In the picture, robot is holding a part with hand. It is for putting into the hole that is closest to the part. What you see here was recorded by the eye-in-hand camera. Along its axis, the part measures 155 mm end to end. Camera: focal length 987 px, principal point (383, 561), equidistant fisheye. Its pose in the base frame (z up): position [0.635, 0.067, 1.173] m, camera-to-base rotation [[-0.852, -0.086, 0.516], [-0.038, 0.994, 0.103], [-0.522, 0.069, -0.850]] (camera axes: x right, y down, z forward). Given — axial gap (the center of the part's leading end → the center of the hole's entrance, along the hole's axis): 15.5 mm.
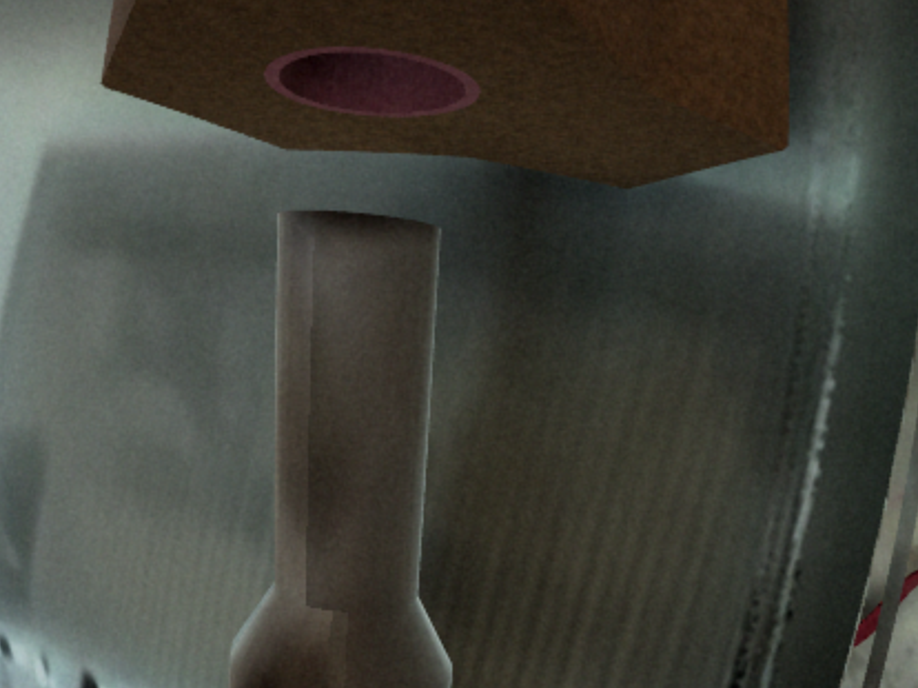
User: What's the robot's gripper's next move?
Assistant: Swing the part's back end 5° to the near side, pivoting on its leading end. Move the part 2 mm to the far side. Then slide it straight in.
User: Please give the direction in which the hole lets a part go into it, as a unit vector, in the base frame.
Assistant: [-0.05, -1.00, 0.00]
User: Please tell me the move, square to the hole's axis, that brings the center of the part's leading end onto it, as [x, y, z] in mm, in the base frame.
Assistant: [1.1, -0.1, -1.6]
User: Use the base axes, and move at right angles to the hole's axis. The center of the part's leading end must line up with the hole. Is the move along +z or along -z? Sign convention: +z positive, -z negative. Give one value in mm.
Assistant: -2
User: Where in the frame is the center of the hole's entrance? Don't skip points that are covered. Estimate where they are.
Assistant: (372, 84)
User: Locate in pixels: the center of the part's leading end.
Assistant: (360, 217)
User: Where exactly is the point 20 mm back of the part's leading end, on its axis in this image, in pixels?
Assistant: (343, 409)
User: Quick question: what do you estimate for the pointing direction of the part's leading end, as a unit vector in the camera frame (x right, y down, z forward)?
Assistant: [0.09, -0.97, -0.22]
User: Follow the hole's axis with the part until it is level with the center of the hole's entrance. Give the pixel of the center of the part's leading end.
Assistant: (372, 78)
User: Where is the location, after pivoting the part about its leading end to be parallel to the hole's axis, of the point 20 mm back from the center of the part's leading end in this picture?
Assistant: (343, 409)
